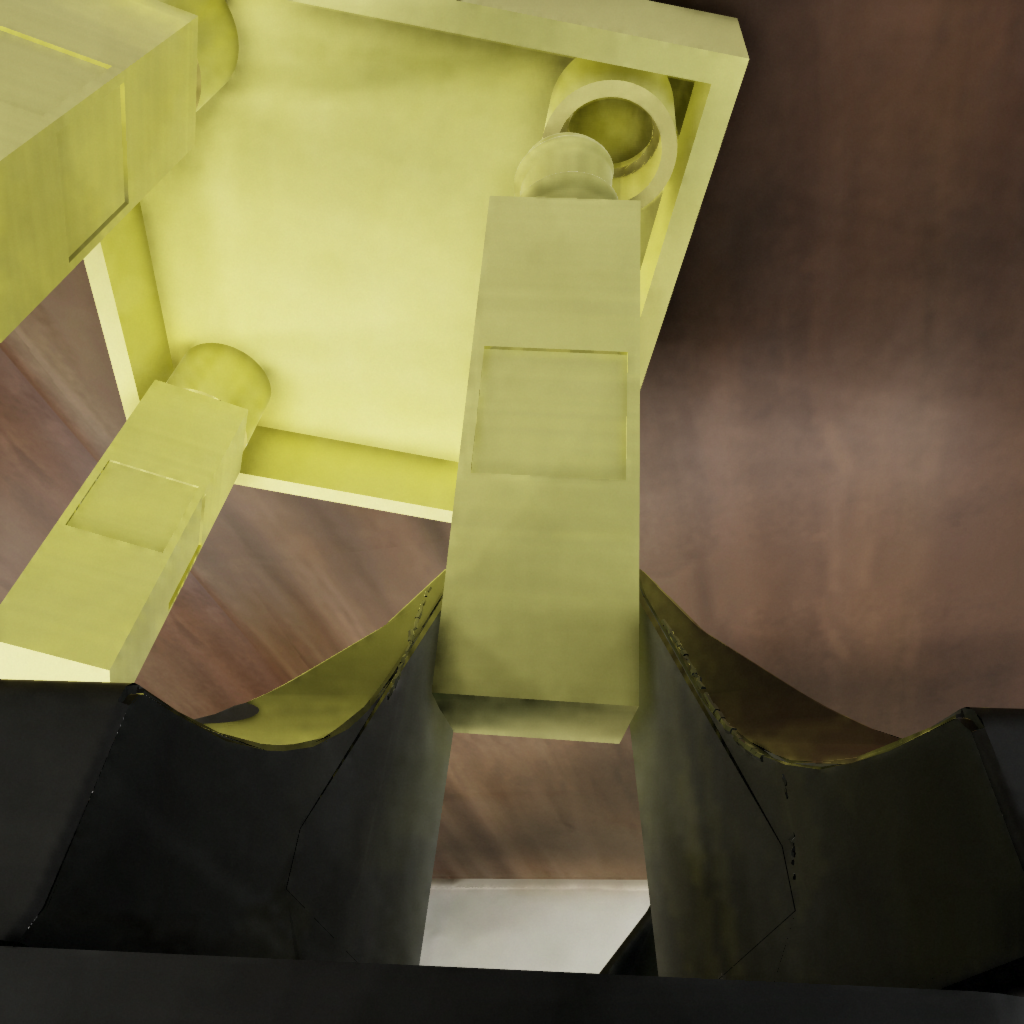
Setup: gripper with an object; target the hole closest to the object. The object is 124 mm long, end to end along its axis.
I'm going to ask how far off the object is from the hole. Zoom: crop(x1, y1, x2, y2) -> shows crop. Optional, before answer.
crop(290, 50, 820, 580)
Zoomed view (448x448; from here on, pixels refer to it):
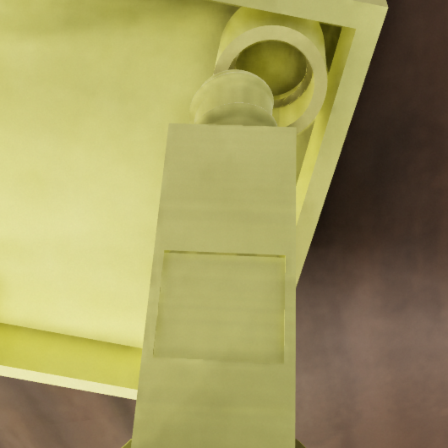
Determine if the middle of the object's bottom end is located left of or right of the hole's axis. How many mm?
9 mm left
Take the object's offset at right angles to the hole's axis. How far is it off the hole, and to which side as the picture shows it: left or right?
9 mm to the left
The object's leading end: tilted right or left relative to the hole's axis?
Left
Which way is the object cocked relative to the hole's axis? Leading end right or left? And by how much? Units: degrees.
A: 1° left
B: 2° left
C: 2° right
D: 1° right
B
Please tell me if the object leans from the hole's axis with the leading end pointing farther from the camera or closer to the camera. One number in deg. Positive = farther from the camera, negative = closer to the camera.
-18
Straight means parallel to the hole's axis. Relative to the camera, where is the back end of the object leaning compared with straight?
Away from the camera
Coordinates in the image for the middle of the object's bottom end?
(235, 100)
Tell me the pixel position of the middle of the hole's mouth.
(269, 87)
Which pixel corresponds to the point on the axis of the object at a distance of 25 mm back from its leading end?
(231, 170)
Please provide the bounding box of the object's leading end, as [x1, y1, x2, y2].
[196, 67, 273, 130]
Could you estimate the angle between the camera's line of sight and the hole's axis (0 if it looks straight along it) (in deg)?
22
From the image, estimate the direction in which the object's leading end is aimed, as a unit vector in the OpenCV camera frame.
[0.07, -0.90, 0.44]
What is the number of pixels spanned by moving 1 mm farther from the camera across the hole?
3.7
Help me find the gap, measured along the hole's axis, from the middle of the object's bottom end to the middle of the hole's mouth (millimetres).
10
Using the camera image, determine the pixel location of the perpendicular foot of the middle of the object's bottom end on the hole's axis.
(268, 102)
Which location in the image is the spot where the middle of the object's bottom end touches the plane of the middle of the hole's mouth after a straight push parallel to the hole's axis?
(237, 84)
